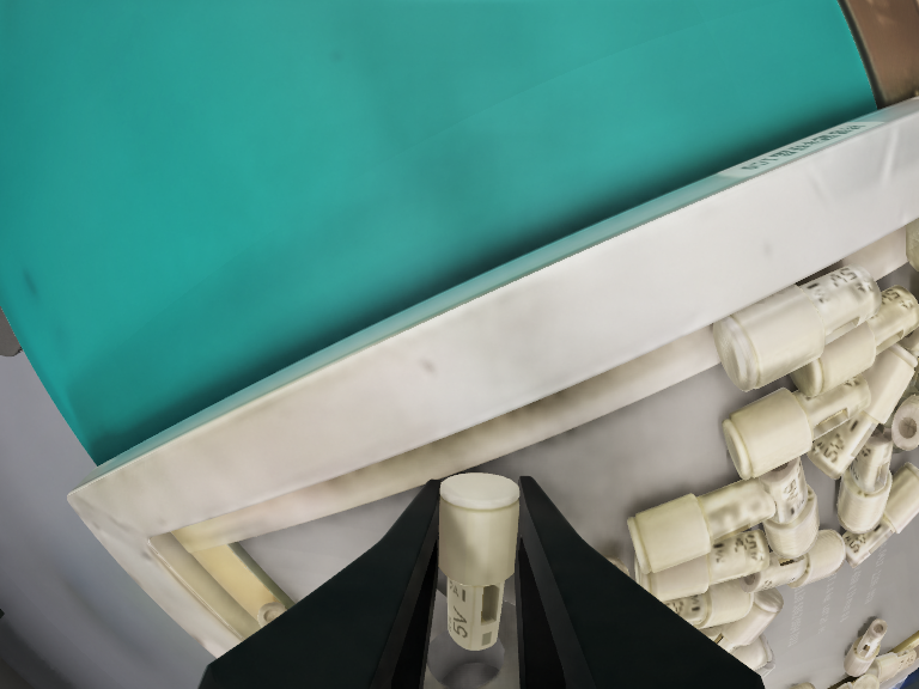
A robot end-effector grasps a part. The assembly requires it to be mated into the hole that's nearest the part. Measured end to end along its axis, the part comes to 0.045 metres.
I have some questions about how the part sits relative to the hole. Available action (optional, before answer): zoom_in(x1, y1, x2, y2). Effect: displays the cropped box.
zoom_in(330, 409, 610, 689)
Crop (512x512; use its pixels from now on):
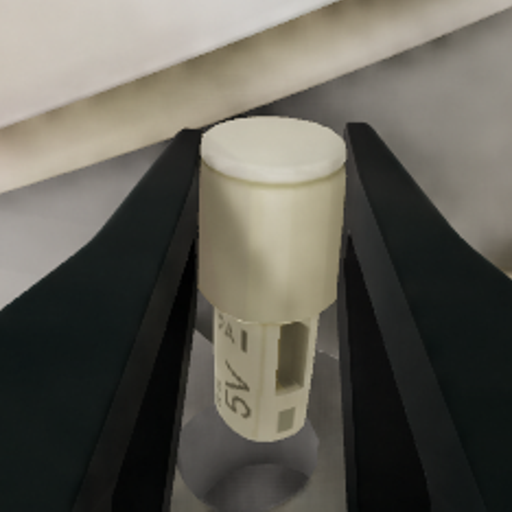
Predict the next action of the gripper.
Swing the part's tail end 12 degrees to the left and 15 degrees toward the viewer, pivoting on its leading end. Shift the part 3.7 mm to the left and 1.3 mm toward the viewer. Then push it straight in.
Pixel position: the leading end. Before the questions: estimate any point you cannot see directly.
(259, 413)
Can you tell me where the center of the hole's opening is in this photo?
(243, 453)
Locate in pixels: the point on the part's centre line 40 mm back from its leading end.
(272, 172)
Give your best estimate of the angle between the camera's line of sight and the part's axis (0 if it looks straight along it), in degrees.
51 degrees
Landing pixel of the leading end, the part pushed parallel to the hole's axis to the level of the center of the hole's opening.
(266, 441)
